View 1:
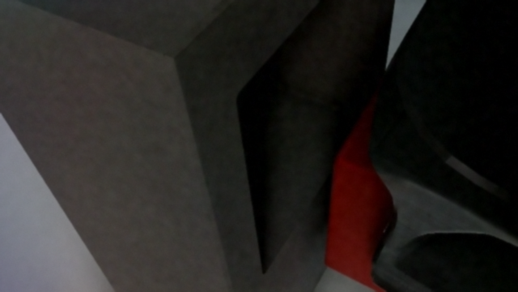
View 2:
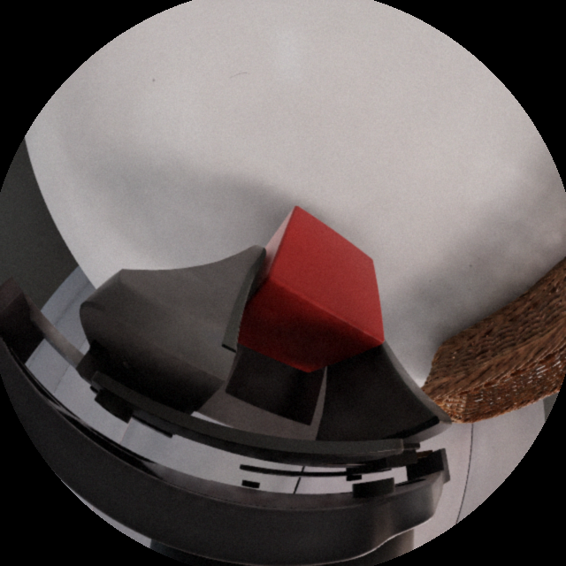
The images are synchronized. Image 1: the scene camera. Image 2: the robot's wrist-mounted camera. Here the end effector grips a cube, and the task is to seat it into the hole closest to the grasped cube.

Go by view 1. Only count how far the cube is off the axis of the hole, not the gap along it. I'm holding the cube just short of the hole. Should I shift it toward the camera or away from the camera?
I should shift it toward the camera.

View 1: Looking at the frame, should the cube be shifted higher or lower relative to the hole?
Higher

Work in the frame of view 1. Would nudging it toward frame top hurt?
No

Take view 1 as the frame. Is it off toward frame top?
No

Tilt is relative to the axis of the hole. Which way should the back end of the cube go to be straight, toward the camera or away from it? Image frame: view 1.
Toward the camera, by 3°.

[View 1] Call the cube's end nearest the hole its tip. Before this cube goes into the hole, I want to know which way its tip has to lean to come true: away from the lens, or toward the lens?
Away from the lens

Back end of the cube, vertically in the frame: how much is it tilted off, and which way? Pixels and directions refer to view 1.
2°, down

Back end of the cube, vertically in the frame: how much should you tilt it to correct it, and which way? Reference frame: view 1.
2°, up

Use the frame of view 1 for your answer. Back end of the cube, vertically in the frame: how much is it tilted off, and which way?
2°, down
